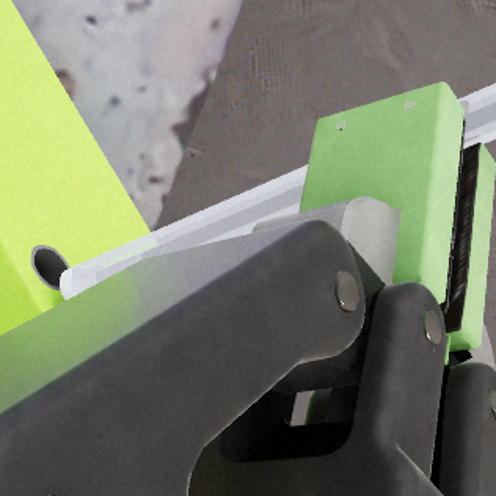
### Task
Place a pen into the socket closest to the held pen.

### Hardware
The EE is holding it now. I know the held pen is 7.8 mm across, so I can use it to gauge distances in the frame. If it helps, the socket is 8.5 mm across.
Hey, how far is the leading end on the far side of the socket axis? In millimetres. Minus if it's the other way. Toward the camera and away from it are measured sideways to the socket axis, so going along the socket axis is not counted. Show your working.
Leading end at x=71, y=290, socket at x=51, y=267
Gap along the axis ≈ 3.2 mm
Pushed straight in, it lands at x=60, y=298
Its miss has a component of 11.9 px toward the camera
Scale that way ≈ 3.23 px/mm
Offset = 11.9 / 3.23 = 3.7 mm
Final answer: -3.7
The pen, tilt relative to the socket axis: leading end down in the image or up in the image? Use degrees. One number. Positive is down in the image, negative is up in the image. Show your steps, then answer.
Leading end at x=71, y=290
50 mm back along its center line: x=295, y=195
If it were straight, that would be at x=268, y=145
The difference has a component of 56.2 px down in the image
At about 5.94 px/mm, that's 56.2 / 5.94 = 9.5 mm
Its tail end leans asin(9.5 / 50) = 11° that way, so its leading end points up in the image
Final answer: -11
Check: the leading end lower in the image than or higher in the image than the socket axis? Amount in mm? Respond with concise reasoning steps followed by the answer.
Leading end at x=71, y=290, socket at x=51, y=267
Gap along the axis ≈ 3.2 mm
Pushed straight in, it lands at x=60, y=298
Its miss has a component of 29.7 px down in the image
Scale that way ≈ 5.23 px/mm
Offset = 29.7 / 5.23 = 5.7 mm
Final answer: Lower, 5.7 mm
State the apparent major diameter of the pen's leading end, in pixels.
41 px
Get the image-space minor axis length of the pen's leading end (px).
25 px
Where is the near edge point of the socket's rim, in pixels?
x=40, y=275
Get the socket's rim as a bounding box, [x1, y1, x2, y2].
[34, 248, 68, 287]
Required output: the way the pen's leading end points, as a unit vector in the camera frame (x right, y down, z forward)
[-0.84, 0.36, 0.42]
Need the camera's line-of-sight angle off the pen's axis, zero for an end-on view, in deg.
53°
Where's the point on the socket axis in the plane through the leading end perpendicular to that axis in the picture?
x=62, y=259
